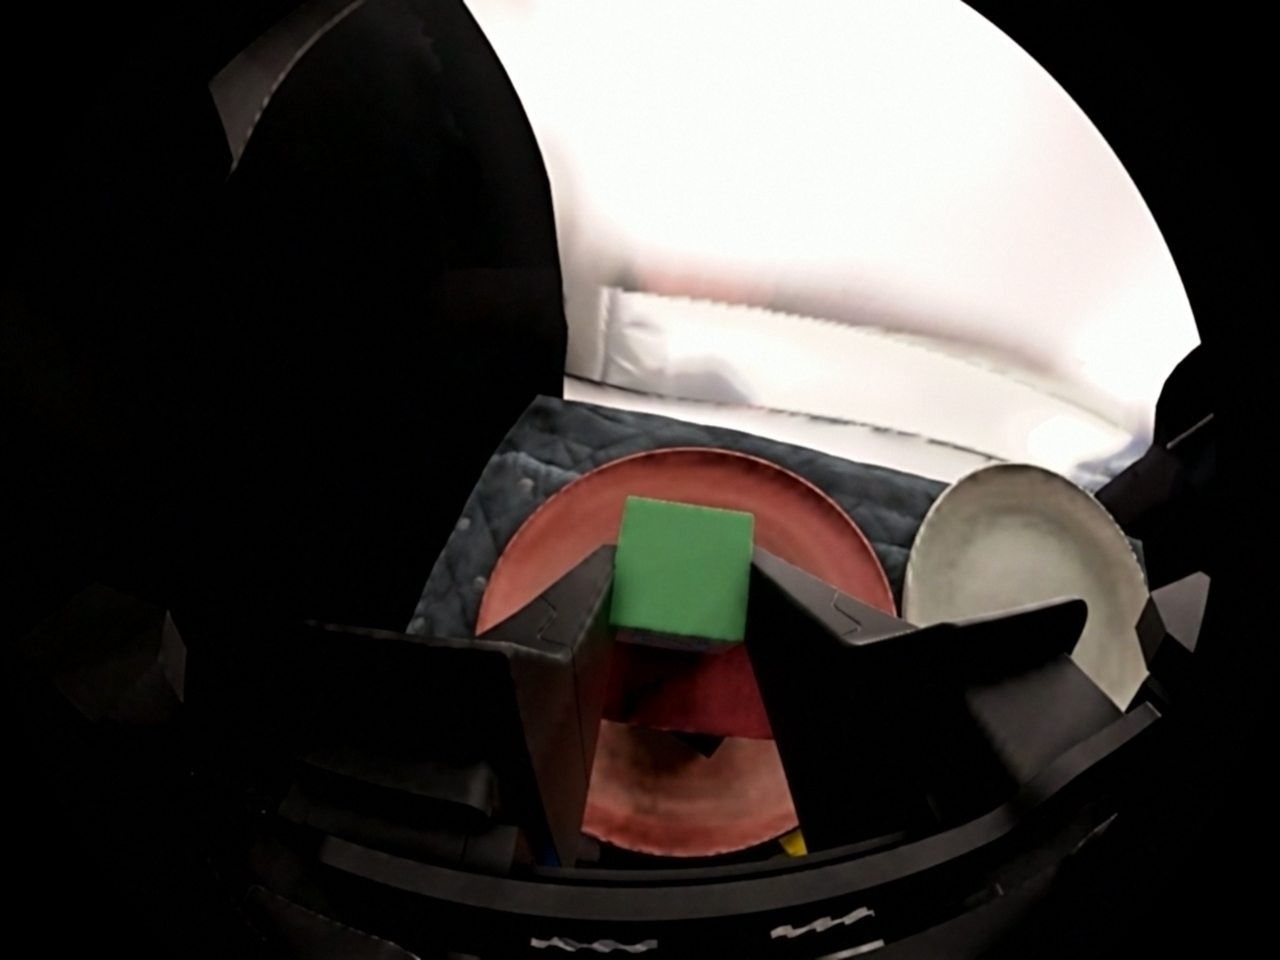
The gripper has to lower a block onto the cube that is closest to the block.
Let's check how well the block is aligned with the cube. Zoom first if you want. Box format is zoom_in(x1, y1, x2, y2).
zoom_in(400, 380, 860, 840)
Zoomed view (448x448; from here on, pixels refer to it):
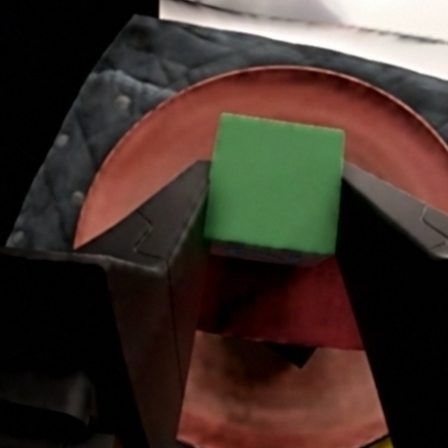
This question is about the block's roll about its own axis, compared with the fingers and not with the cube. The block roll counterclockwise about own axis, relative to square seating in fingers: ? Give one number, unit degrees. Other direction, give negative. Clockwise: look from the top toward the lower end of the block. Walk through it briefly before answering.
Across its lower end, its midline runs from (213, 202) to (316, 217)
Square in the fingers, that would run from (213, 210) to (317, 209)
So it's rolled about 9° clockwise
=> -9
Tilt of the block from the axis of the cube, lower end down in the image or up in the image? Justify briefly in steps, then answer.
Lower end at (265, 210)
20 mm back along its center line: (272, 191)
If it were straight, that would be at (262, 186)
The difference has a component of 5.5 px down in the image
At about 4.02 px/mm, that's 5.5 / 4.02 = 1.4 mm
Its top leans asin(1.4 / 20) = 4° that way, so its lower end points up in the image
=> up
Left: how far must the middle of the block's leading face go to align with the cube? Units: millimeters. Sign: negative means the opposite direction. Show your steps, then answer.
Lower end at (265, 210), cube at (288, 254)
Gap along the axis ≈ 5.1 mm
Pushed straight on, it lands at (266, 215)
Its miss has a component of 21.1 px left
Scale that way ≈ 3.56 px/mm
Offset = 21.1 / 3.56 = 5.9 mm
=> -5.9
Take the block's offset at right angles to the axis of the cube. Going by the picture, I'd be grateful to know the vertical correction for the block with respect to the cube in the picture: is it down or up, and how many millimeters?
Down, 11.8 mm
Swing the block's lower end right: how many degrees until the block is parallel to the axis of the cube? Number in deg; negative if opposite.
7
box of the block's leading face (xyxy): [205, 154, 321, 268]
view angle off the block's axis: 14 degrees
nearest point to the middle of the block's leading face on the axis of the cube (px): (289, 251)
